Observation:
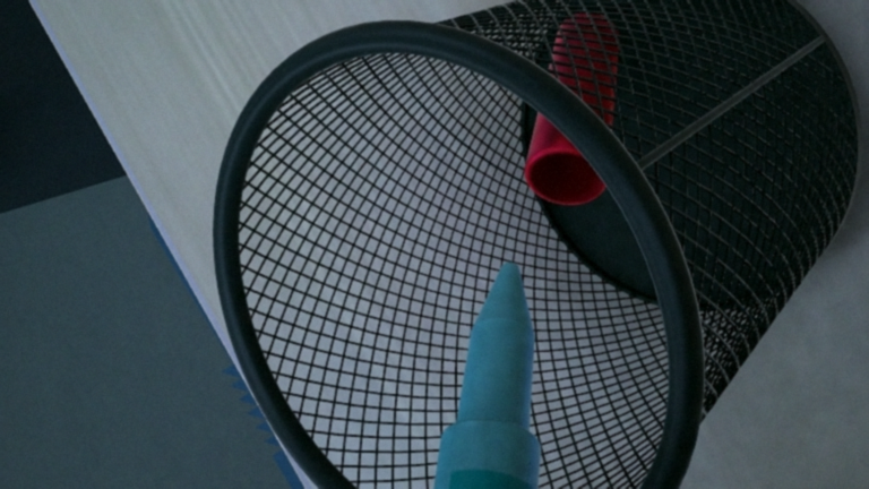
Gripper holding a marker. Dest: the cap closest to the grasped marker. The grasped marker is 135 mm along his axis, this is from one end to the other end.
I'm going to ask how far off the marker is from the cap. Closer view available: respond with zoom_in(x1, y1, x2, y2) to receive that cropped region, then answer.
zoom_in(250, 49, 690, 489)
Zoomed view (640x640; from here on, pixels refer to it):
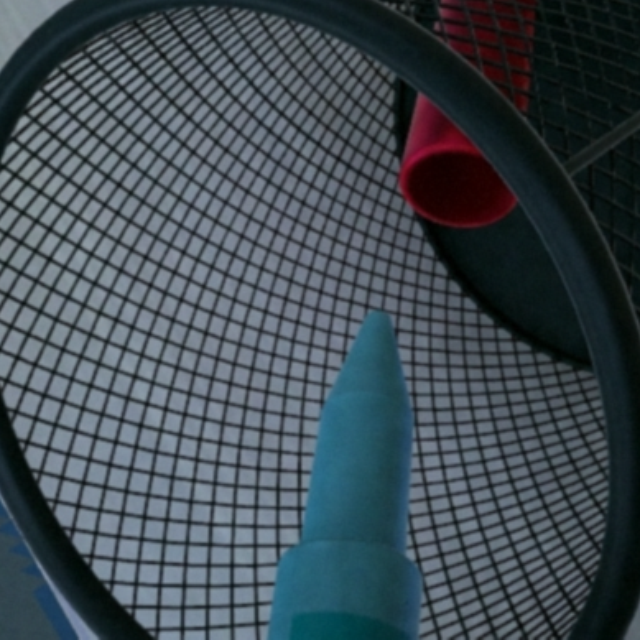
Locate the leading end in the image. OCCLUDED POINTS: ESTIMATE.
[378, 315]
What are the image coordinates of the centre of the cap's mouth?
[458, 188]
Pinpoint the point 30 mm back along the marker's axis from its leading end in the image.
[354, 530]
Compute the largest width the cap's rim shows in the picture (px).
102 px
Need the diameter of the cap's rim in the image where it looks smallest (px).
69 px
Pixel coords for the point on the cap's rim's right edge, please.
[509, 197]
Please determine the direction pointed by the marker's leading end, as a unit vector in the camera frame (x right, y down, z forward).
[0.13, -0.79, 0.60]
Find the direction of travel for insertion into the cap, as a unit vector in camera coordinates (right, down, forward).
[0.19, -0.76, 0.62]
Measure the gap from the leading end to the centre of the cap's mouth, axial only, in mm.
26.0 mm
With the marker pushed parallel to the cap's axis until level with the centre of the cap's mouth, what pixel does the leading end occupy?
[407, 165]
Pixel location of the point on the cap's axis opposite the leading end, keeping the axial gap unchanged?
[434, 339]
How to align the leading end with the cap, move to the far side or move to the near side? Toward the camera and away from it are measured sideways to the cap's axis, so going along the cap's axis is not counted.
far side
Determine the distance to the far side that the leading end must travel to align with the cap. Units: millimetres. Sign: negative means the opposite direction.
2.7
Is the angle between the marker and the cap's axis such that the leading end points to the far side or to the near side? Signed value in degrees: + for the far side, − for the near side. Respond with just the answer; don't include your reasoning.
-1
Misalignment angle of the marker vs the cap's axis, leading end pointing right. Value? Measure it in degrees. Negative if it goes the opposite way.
-4
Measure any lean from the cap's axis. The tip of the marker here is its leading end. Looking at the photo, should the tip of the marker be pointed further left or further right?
It should be pointed further right.
